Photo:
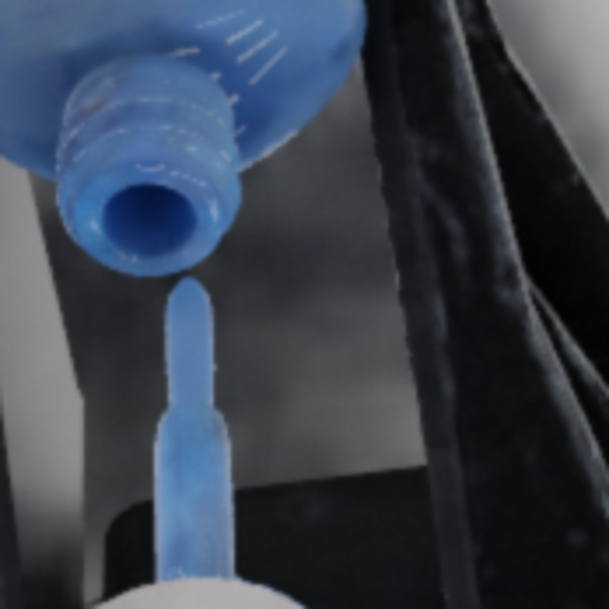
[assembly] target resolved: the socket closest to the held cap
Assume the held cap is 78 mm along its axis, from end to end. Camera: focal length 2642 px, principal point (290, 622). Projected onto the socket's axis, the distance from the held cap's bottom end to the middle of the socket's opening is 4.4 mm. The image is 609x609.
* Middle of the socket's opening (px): (148, 220)
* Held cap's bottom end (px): (188, 285)
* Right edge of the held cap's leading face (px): (209, 285)
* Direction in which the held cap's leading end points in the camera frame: [-0.04, -0.75, 0.66]
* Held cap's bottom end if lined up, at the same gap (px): (149, 264)
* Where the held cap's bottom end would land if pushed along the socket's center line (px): (187, 241)
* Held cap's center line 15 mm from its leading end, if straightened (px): (193, 445)

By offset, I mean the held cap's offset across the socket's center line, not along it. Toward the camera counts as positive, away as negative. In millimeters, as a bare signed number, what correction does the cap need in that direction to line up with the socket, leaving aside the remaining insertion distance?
2.0

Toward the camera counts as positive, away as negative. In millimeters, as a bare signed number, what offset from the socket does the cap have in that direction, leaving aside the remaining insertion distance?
-2.0

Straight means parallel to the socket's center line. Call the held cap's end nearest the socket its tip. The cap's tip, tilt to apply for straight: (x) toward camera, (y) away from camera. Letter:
x
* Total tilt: 2 degrees
